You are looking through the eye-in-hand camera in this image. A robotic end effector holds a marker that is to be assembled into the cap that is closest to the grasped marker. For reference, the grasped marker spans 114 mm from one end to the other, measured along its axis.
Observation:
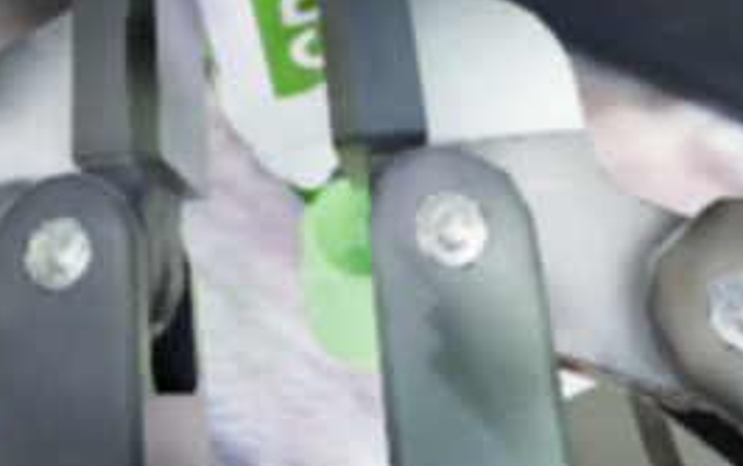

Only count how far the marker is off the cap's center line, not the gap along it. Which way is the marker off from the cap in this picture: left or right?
left
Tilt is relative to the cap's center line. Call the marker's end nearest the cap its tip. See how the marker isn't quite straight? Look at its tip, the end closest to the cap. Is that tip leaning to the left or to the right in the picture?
Right
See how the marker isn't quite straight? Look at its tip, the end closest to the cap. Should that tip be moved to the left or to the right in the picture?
Left
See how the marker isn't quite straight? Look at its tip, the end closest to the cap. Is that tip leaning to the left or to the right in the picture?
Right
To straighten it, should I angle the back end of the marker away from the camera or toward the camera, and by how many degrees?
Away from the camera, 2 degrees
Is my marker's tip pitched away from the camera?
Yes.
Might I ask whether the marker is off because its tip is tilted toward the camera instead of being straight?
No
